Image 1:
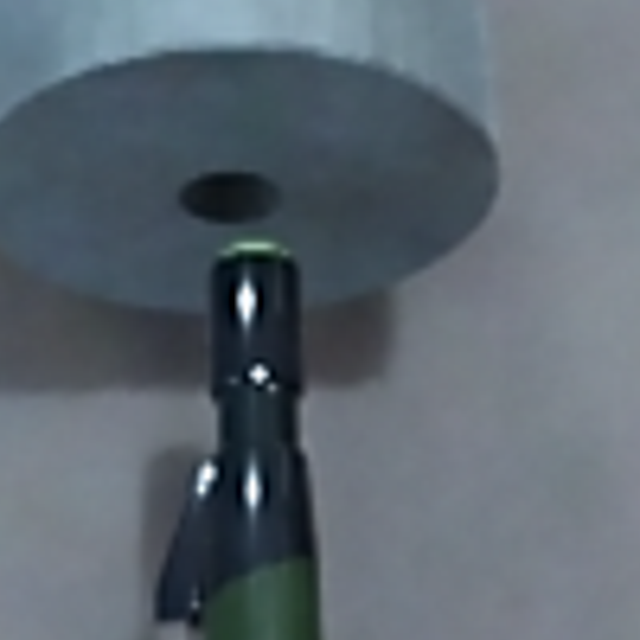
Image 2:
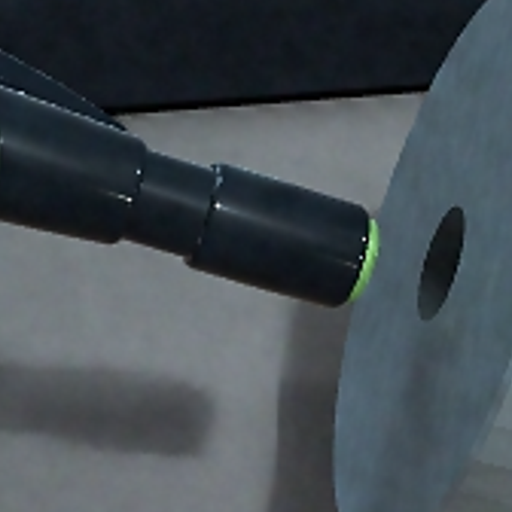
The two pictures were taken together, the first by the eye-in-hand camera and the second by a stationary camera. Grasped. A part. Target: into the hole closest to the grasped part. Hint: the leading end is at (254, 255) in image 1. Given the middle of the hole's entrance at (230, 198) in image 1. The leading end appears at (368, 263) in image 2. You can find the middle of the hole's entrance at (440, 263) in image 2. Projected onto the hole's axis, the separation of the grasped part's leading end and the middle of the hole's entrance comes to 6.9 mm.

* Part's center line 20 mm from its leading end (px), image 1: (258, 436)
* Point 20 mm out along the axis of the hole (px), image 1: (233, 372)
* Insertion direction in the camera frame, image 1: [-0.02, -0.95, 0.32]
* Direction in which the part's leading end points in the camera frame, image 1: [-0.02, -0.95, 0.32]
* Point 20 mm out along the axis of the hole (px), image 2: (233, 201)
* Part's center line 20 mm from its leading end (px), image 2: (154, 200)
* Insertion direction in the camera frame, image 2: [0.90, 0.25, 0.36]
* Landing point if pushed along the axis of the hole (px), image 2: (438, 284)
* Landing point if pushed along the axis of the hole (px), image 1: (252, 197)

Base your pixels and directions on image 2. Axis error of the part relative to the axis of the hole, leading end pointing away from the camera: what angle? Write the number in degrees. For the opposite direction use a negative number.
0.3
